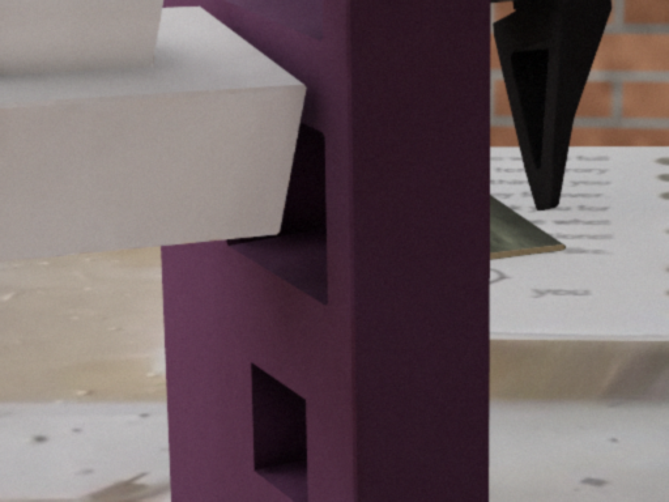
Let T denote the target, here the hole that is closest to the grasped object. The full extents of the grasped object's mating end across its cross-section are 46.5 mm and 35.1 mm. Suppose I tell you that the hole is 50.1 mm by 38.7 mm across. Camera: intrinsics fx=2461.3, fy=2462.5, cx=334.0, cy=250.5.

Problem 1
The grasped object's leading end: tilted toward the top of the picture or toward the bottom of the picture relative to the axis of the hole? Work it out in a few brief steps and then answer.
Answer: Leading end at (240, 118)
50 mm back along its center line: (36, 132)
If it were straight, that would be at (27, 151)
The difference has a component of 16.7 px toward the top of the picture
At about 4.78 px/mm, that's 16.7 / 4.78 = 3.5 mm
Its tail end leans asin(3.5 / 50) = 4° that way, so its leading end points toward the bottom of the picture
=> Down
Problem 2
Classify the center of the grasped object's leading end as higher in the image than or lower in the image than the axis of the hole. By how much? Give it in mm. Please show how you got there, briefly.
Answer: Leading end at (240, 118), hole at (273, 192)
Gap along the axis ≈ 5.8 mm
Pushed straight in, it lands at (263, 114)
Its miss has a component of 77.9 px toward the top of the picture
Scale that way ≈ 4.52 px/mm
Offset = 77.9 / 4.52 = 17.2 mm
=> 17.2 mm higher
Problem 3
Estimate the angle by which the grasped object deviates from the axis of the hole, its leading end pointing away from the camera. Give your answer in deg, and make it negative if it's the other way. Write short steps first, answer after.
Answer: Leading end at (240, 118)
50 mm back along its center line: (36, 132)
If it were straight, that would be at (27, 151)
The difference has a component of 9.6 px nearer to the camera
At about 1.64 px/mm, that's 9.6 / 1.64 = 5.9 mm
Its tail end leans asin(5.9 / 50) = 7° that way, so its leading end points further from the camera
=> 7
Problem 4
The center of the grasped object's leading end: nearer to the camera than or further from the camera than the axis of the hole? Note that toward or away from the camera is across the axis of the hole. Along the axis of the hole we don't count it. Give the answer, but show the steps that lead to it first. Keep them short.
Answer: Leading end at (240, 118), hole at (273, 192)
Gap along the axis ≈ 5.8 mm
Pushed straight in, it lands at (263, 114)
Its miss has a component of 3.4 px nearer to the camera
Scale that way ≈ 1.93 px/mm
Offset = 3.4 / 1.93 = 1.8 mm
=> Nearer
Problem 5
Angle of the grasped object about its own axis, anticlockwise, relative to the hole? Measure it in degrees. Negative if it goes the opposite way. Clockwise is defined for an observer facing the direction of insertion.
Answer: -11
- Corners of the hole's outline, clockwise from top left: (221, 83), (324, 133), (327, 306), (226, 244)
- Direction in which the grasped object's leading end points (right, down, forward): [0.83, -0.09, 0.55]
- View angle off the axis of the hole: 65°
